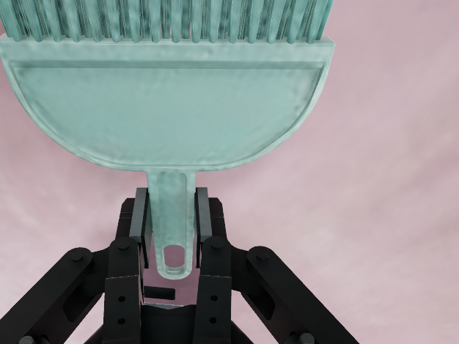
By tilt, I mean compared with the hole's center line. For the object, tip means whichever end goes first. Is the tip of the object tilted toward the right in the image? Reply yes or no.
yes

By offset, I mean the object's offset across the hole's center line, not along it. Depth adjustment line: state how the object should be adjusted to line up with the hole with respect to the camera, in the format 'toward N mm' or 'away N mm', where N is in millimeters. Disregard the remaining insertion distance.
away 10.9 mm

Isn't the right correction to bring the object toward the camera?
No

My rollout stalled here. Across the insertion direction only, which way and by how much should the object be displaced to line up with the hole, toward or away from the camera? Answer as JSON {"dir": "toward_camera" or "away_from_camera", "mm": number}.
{"dir": "away_from_camera", "mm": 10.9}

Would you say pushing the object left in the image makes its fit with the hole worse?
No

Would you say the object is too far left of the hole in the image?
No

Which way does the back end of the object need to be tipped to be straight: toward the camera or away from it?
The back end needs to be tipped away from the camera.

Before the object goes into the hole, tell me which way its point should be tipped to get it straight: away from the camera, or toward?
Toward
